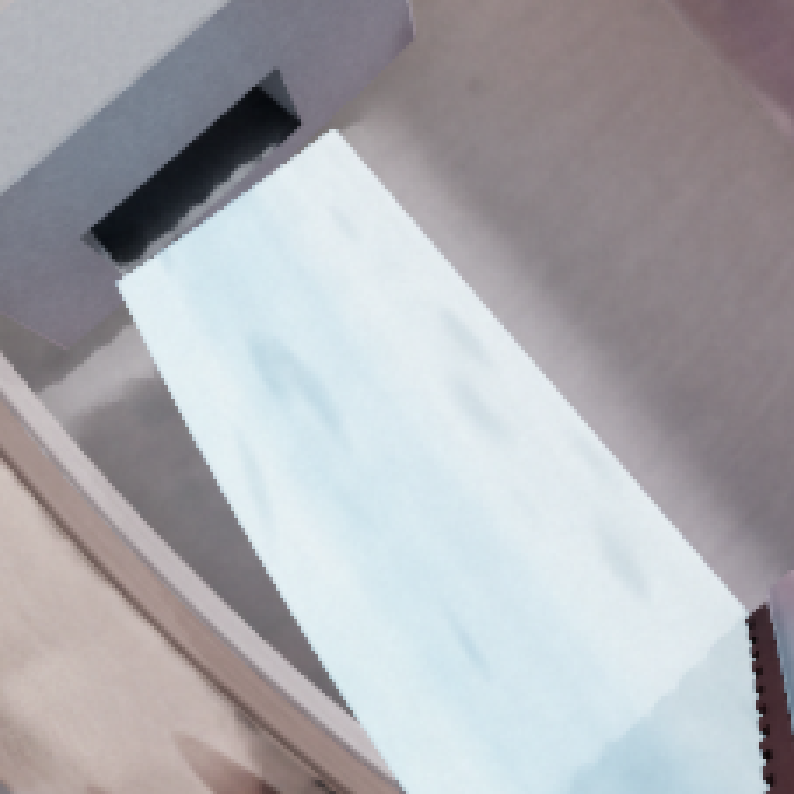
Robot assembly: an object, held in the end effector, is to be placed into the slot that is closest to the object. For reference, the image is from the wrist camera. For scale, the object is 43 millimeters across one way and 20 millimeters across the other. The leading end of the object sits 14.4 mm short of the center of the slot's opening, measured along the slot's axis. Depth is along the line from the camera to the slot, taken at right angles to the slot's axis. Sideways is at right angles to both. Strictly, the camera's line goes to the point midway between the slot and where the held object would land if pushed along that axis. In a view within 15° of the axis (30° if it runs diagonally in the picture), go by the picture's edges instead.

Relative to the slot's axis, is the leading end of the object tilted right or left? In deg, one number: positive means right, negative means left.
9
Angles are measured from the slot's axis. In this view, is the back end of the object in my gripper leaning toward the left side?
Yes
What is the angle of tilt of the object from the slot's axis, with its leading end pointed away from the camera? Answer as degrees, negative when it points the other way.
8
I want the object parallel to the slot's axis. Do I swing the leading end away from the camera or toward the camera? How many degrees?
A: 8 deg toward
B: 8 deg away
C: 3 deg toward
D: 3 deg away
A
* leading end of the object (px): [247, 232]
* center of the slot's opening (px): [199, 178]
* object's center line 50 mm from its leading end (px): [413, 476]
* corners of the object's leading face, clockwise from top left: [114, 282], [333, 126], [366, 183], [170, 322]
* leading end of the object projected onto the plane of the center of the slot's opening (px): [196, 179]
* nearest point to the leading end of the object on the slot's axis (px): [250, 231]
